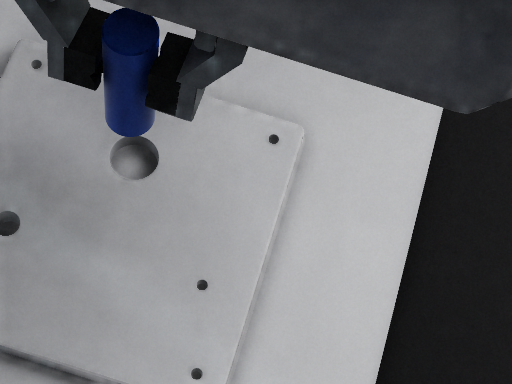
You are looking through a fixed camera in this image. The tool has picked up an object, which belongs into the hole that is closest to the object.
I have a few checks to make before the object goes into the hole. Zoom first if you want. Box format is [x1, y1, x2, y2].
[10, 0, 240, 230]
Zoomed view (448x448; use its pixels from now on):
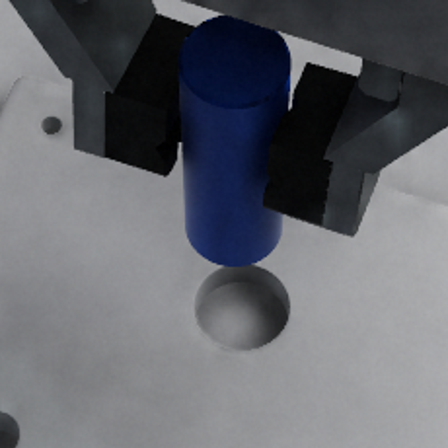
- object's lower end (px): (234, 225)
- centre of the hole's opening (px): (241, 306)
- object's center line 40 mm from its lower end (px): (234, 93)
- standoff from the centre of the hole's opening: 34 mm
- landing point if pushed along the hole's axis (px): (235, 313)
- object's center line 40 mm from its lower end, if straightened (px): (231, 97)
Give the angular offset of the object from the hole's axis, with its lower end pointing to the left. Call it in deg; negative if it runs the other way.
1
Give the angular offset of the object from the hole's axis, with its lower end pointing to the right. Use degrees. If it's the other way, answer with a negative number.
-1
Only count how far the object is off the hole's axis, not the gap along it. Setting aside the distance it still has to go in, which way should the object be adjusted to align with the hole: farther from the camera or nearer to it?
Farther
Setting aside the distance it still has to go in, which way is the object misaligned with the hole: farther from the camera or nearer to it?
Nearer
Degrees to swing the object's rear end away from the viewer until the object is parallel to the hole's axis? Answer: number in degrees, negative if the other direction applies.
-1
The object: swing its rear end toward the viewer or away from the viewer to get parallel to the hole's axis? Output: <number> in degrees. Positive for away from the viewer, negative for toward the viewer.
-1
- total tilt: 1°
